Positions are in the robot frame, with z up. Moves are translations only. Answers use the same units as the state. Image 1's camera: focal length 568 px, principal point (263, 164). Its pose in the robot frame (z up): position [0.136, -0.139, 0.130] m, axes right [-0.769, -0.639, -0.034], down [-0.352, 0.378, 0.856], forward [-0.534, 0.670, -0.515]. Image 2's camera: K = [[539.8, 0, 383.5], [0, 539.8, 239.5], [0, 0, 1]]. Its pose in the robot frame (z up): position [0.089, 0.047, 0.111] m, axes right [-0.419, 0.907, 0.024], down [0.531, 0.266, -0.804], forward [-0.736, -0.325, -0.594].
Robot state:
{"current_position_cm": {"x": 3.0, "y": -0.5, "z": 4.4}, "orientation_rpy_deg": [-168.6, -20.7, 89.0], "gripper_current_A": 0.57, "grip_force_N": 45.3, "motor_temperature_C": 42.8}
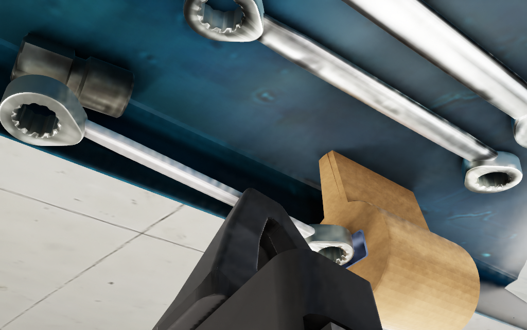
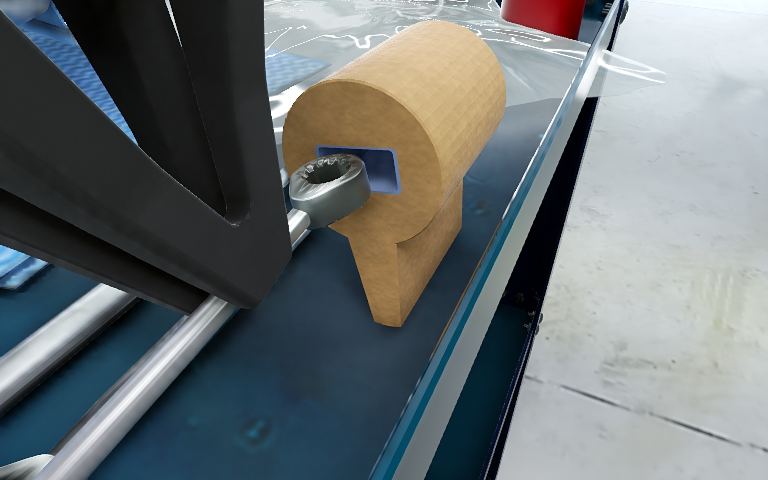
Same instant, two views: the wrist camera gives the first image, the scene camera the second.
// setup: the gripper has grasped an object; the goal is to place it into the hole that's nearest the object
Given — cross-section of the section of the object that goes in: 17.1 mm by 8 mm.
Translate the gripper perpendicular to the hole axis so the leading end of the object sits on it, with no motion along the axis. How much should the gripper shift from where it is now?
{"x": 0.0, "y": 0.2, "z": -0.1}
